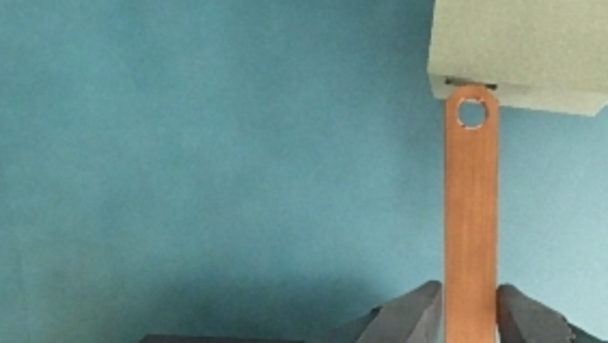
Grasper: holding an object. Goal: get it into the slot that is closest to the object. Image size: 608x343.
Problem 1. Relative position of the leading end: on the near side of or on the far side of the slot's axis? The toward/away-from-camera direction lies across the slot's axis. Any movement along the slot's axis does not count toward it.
Near side

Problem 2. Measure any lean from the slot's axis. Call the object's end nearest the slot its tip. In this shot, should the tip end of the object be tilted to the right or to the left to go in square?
It should be tilted to the right.

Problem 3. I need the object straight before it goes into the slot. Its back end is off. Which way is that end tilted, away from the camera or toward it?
Away from the camera.

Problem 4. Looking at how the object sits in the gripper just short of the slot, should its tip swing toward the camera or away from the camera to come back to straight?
Its tip should swing 8.4° away from the camera.

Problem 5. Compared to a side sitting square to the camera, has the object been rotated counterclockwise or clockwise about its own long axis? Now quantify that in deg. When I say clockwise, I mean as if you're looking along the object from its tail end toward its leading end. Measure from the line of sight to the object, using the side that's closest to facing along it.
0.8 degrees clockwise
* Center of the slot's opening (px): x=470, y=84
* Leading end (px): x=471, y=86
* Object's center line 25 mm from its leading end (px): x=471, y=181
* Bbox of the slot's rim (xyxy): [444, 78, 497, 90]
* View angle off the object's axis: 85.1 degrees
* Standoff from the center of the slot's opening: 2 mm
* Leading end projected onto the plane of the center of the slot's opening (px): x=472, y=77
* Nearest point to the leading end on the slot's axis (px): x=469, y=93
